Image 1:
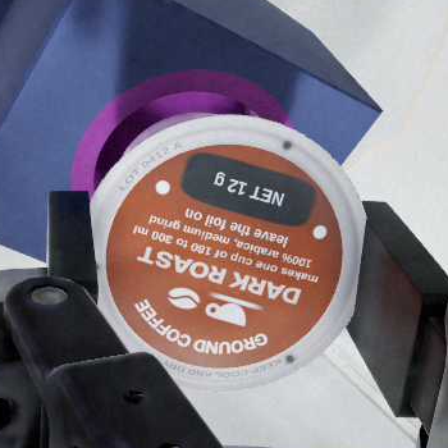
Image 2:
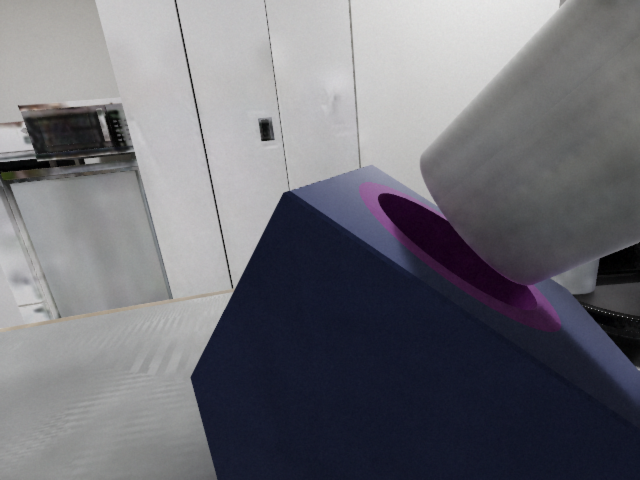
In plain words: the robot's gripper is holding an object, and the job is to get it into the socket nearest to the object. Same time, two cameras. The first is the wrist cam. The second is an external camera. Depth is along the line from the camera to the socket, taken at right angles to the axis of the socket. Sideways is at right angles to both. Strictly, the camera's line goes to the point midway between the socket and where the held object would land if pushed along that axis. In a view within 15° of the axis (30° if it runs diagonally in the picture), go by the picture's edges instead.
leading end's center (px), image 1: (195, 194)
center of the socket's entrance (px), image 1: (185, 176)
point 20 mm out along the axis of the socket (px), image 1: (205, 223)
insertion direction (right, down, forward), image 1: [-0.09, -0.51, 0.86]
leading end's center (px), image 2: (474, 215)
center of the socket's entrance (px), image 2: (453, 242)
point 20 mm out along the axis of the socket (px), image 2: (514, 170)
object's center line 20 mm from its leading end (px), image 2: (566, 151)
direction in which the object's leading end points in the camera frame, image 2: [-0.58, 0.55, 0.60]
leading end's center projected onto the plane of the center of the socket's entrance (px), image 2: (452, 242)
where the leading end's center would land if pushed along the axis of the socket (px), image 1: (187, 176)
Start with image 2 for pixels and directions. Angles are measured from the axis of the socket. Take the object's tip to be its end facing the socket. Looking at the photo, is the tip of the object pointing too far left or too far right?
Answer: It's pointing too far left.
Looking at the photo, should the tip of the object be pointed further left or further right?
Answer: It should be pointed further right.
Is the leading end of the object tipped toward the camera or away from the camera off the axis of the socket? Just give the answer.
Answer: away
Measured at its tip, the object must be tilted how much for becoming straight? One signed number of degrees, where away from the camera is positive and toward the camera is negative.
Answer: -8°
